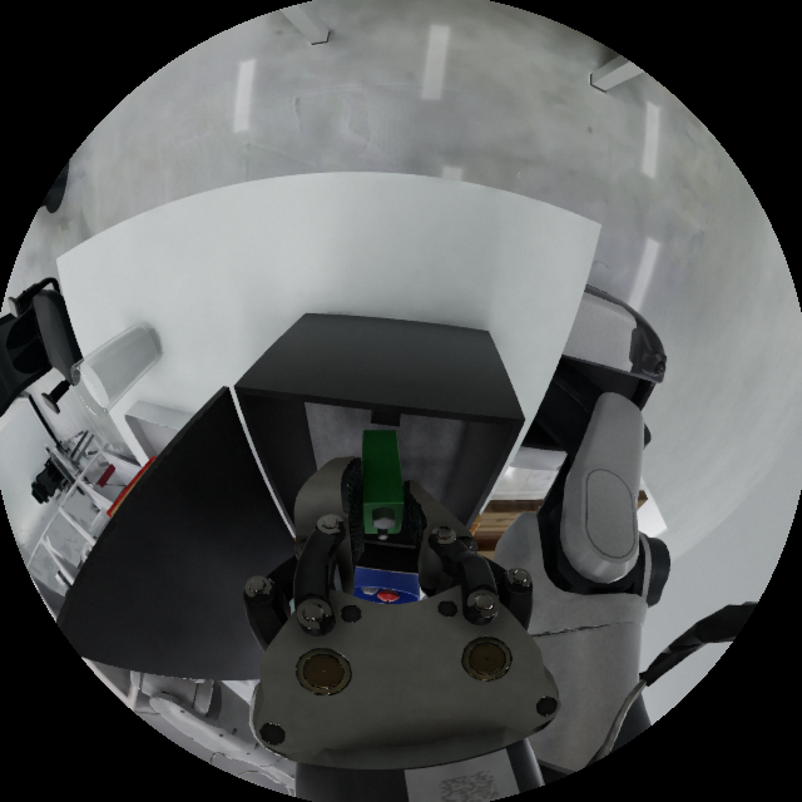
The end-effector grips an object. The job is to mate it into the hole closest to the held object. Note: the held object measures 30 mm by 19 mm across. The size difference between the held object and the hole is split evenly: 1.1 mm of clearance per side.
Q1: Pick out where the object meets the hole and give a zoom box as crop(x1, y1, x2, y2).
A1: crop(260, 320, 510, 570)
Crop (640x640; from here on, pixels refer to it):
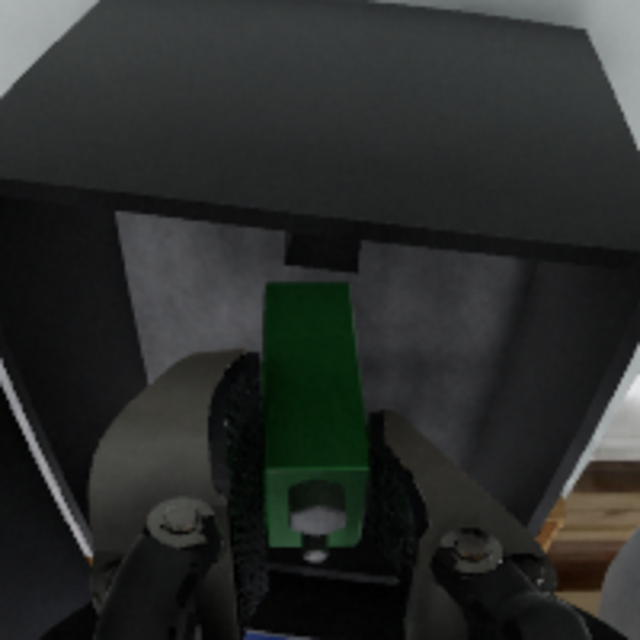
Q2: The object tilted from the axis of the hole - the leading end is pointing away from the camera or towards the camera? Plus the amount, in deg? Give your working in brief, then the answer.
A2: If it were straight, the object would be seen about 47° from end-on
It's seen about 45° from end-on
Its tail end leans 47 - 45 = 2° towards the camera, so its leading end points away from the camera
Answer: Away, 2°
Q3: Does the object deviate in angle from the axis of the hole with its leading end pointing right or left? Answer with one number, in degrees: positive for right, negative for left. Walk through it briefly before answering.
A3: Leading end at x=305, y=326
50 mm back along its center line: x=315, y=513
If it were straight, that would be at x=268, y=515
The difference has a component of 45.5 px right
At about 5.35 px/mm, that's 45.5 / 5.35 = 8.5 mm
Its tail end leans asin(8.5 / 50) = 10° that way, so its leading end points left
Answer: -10
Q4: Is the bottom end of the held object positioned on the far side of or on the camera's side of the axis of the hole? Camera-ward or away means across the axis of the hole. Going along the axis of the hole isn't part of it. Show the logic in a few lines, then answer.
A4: Leading end at x=305, y=326, hole at x=323, y=225
Gap along the axis ≈ 35.8 mm
Pushed straight in, it lands at x=325, y=230
Its miss has a component of 4.8 px away from the camera
Scale that way ≈ 2.86 px/mm
Offset = 4.8 / 2.86 = 1.7 mm
Answer: Far side
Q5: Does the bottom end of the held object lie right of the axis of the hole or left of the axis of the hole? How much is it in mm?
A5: Right, 0.8 mm
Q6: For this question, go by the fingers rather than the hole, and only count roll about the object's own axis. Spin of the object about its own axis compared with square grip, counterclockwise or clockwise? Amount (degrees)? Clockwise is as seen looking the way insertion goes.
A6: 0°
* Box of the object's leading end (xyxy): [264, 278, 350, 369]
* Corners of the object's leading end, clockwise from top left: x=264, y=278, x=350, y=278, x=342, y=368, x=265, y=369
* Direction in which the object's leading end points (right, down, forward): [-0.09, -0.58, 0.81]
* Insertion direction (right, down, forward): [0.09, -0.60, 0.79]
